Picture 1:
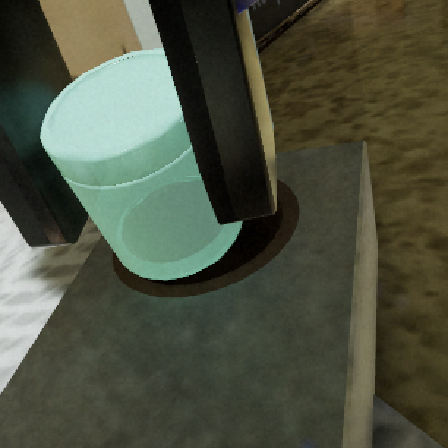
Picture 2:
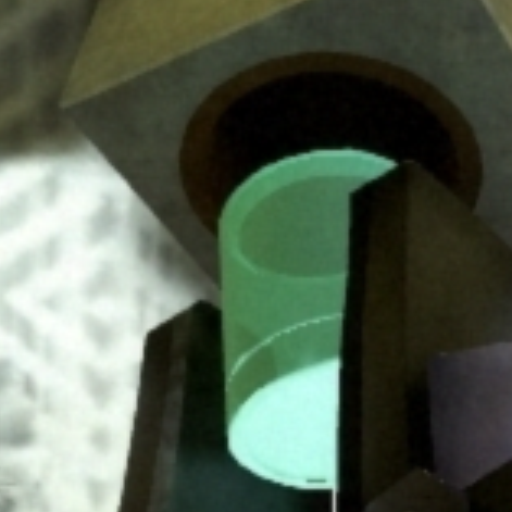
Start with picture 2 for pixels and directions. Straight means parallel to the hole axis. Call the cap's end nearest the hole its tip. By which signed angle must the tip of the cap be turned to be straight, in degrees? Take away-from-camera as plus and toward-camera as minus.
+6°
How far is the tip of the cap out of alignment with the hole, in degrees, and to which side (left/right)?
11 degrees, left
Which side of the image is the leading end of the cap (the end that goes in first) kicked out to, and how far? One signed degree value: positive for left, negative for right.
11°
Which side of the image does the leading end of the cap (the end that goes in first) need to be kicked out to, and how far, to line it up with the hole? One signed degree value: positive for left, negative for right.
-11°
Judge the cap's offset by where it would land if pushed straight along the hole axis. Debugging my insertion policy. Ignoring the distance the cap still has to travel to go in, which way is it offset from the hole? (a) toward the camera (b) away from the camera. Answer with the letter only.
b
